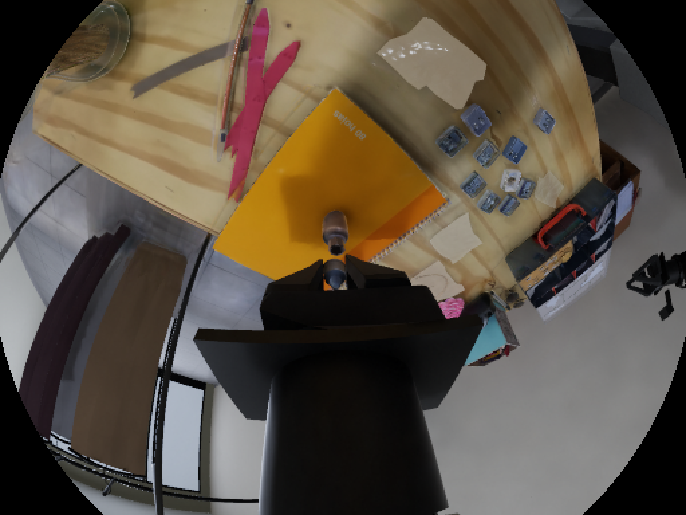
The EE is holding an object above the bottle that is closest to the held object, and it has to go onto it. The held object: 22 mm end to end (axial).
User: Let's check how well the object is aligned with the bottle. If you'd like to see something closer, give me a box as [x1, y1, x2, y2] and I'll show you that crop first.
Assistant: [270, 210, 410, 350]
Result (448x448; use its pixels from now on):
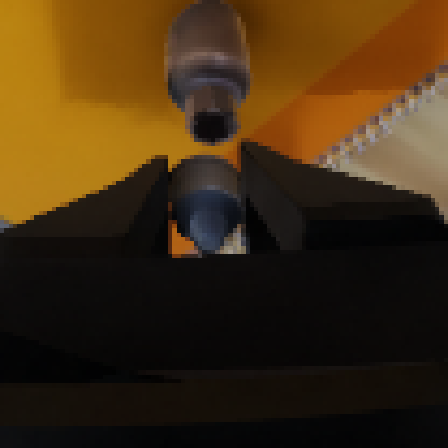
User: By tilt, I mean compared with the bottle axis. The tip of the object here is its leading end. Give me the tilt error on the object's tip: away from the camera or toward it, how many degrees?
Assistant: Away from the camera, 12.2°
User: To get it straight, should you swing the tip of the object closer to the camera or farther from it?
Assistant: closer
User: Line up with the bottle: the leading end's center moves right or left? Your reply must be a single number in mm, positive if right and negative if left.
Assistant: +3.6
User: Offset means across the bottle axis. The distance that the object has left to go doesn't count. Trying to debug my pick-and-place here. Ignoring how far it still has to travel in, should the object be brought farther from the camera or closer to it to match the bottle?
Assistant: Closer
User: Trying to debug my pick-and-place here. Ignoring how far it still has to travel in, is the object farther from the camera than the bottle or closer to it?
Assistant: Farther
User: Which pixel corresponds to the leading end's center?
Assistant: [203, 183]
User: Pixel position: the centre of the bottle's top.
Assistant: [213, 127]
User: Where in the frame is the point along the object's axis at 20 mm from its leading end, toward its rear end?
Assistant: [208, 239]
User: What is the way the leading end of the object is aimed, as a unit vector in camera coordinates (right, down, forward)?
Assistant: [-0.08, -0.55, 0.83]
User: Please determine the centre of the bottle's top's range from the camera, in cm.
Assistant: 18.7 cm
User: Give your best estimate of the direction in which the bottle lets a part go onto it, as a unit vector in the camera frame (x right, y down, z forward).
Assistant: [-0.09, -0.72, 0.69]
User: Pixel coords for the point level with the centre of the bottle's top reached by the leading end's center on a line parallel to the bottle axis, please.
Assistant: [199, 137]
